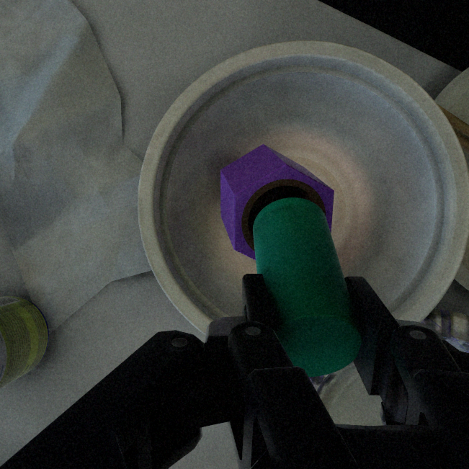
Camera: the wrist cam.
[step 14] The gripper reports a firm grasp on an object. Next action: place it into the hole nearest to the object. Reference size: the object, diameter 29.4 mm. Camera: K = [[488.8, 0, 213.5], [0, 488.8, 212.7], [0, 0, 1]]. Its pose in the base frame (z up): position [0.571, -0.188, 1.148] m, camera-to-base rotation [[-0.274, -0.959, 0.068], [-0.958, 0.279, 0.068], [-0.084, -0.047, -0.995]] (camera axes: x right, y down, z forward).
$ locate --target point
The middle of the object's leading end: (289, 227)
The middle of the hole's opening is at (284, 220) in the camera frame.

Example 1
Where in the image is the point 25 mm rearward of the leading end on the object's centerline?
(298, 270)
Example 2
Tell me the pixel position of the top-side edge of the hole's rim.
(285, 185)
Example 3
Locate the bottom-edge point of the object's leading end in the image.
(286, 254)
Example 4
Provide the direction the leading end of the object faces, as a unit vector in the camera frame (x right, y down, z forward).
[0.00, -0.60, 0.80]
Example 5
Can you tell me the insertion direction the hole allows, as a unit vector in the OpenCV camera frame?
[-0.11, -0.31, 0.94]
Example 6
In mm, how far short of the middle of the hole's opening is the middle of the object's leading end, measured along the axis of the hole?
7 mm
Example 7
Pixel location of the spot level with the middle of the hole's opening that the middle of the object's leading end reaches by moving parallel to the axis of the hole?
(284, 220)
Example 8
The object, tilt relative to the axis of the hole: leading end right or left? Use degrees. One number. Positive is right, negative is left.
6.0
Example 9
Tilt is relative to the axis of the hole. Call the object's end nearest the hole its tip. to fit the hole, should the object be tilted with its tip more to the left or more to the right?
left
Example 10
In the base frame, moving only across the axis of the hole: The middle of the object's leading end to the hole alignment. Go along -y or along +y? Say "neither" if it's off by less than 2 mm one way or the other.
neither
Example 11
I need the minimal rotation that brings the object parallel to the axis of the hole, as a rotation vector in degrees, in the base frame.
[10, 16, 6]
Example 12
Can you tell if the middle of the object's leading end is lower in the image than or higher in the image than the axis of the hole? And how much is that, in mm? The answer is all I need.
0 mm
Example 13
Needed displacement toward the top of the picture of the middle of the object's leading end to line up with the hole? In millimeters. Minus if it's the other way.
0
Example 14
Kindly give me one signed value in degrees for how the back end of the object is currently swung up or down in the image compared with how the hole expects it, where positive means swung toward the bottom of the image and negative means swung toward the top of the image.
+18.2°
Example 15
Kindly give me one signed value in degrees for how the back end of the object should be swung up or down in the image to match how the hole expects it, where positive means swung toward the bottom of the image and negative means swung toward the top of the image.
-18.2°
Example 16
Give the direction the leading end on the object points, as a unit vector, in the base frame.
[0.63, -0.11, -0.77]
